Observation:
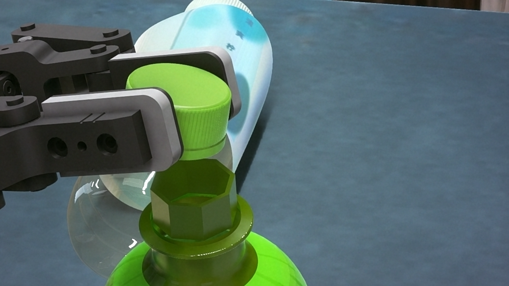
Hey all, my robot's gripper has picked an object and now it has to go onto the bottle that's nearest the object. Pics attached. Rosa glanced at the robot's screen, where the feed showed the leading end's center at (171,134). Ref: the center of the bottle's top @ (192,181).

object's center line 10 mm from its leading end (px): (177,103)
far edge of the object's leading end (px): (168,110)
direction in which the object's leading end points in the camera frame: [-0.16, 0.88, 0.45]
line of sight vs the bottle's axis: 53.5°
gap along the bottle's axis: 16.7 mm
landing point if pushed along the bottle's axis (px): (176,182)
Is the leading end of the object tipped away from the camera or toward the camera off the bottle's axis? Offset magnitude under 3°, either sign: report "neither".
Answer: toward
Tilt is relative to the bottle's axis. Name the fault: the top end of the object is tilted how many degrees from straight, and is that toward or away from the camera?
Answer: 7.3 degrees away from the camera
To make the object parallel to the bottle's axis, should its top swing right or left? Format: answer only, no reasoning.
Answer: left
